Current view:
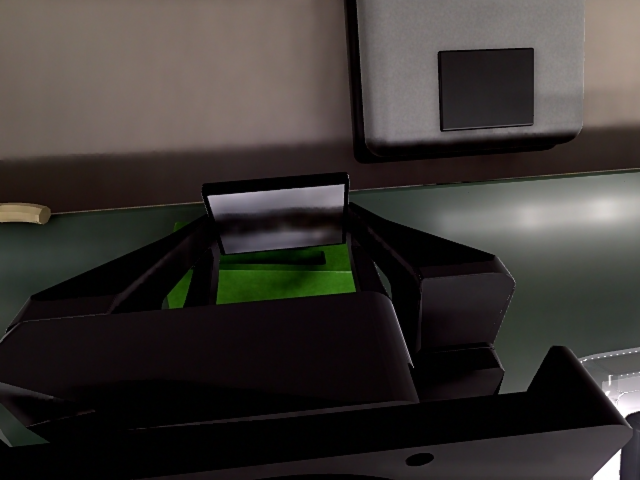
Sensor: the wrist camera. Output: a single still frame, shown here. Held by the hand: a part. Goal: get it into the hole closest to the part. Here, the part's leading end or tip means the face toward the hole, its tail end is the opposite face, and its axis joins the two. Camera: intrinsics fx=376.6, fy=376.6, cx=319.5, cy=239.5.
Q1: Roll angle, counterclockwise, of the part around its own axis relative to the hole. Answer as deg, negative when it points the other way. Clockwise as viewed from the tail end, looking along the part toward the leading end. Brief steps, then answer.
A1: Across its leading end, its midline runs from (221, 251) to (345, 239)
Matched to the hole, that would run from (221, 251) to (345, 240)
So it's rolled about 0°
=> 0
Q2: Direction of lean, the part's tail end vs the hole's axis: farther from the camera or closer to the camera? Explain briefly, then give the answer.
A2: Leading end at (284, 245)
30 mm back along its center line: (276, 189)
If it were straight, that would be at (289, 183)
The difference has a component of 5.5 px closer to the camera
At about 1.54 px/mm, that's 5.5 / 1.54 = 3.6 mm
Its tail end leans asin(3.6 / 30) = 7° that way, so its leading end points farther from the camera
=> closer
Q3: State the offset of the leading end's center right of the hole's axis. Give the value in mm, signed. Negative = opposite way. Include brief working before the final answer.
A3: Leading end at (284, 245), hole at (260, 256)
Gap along the axis ≈ 5.0 mm
Pushed straight in, it lands at (283, 254)
Its miss has a component of 22.3 px right
Scale that way ≈ 2.42 px/mm
Offset = 22.3 / 2.42 = 9.2 mm
=> +9.2
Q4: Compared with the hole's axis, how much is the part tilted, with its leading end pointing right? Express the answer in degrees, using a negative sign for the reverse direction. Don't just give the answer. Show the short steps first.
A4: Leading end at (284, 245)
30 mm back along its center line: (276, 189)
If it were straight, that would be at (289, 183)
The difference has a component of 12.7 px left
At about 2.83 px/mm, that's 12.7 / 2.83 = 4.5 mm
Its tail end leans asin(4.5 / 30) = 9° that way, so its leading end points right
=> +9
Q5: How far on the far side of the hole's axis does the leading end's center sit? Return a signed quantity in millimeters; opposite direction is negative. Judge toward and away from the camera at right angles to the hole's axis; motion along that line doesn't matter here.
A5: +2.1
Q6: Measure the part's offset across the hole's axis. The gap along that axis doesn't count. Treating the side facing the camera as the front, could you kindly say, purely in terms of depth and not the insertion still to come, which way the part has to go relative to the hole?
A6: Toward the front
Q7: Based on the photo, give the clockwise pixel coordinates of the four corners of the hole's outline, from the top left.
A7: (194, 248), (324, 250), (326, 265), (191, 263)
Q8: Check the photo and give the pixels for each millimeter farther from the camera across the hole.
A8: 1.7
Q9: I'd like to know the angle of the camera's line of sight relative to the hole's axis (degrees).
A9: 46°
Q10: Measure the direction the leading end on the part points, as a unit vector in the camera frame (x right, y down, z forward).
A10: [0.02, 0.67, 0.74]
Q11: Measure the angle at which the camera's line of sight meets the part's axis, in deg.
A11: 42°
